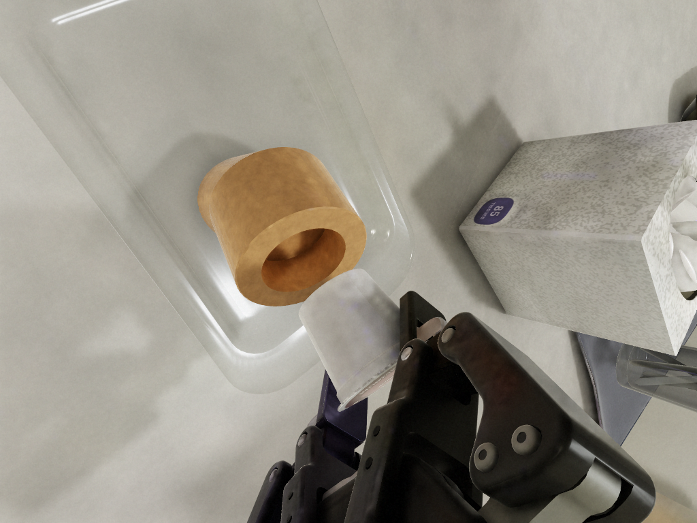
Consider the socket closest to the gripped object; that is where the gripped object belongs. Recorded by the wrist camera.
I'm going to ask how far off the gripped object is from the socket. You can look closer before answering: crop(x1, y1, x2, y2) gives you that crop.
crop(200, 200, 440, 440)
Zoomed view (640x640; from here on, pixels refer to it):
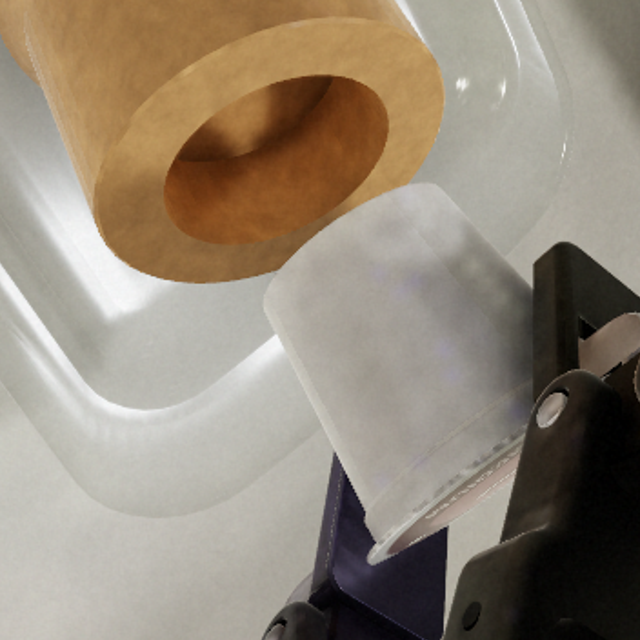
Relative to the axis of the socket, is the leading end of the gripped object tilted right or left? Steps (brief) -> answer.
Leading end at [354, 250]
30 mm back along its center line: [455, 397]
If it were straight, that would be at [434, 396]
The difference has a component of 19.1 px right
At about 6.37 px/mm, that's 19.1 / 6.37 = 3.0 mm
Its back end leans asin(3.0 / 30) = 6° that way, so its leading end points left
=> Left
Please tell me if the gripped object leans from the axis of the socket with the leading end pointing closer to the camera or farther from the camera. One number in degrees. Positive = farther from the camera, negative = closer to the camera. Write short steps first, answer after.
If it were straight, the gripped object would be seen about 59° from end-on
It's seen about 72° from end-on
Its back end leans 72 - 59 = 13° farther from the camera, so its leading end points closer to the camera
=> -13
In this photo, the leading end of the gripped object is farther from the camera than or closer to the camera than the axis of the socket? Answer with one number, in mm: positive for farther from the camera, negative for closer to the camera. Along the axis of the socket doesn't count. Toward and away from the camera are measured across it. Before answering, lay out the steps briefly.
Leading end at [354, 250], socket at [280, 164]
Gap along the axis ≈ 17.1 mm
Pushed straight in, it lands at [314, 177]
Its miss has a component of 27.6 px farther from the camera
Scale that way ≈ 3.34 px/mm
Offset = 27.6 / 3.34 = 8.3 mm
=> +8.3
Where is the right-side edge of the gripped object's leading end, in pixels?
[442, 190]
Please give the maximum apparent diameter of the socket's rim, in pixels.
242
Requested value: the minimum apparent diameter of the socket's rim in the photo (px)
143
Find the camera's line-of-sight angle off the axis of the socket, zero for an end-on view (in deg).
54
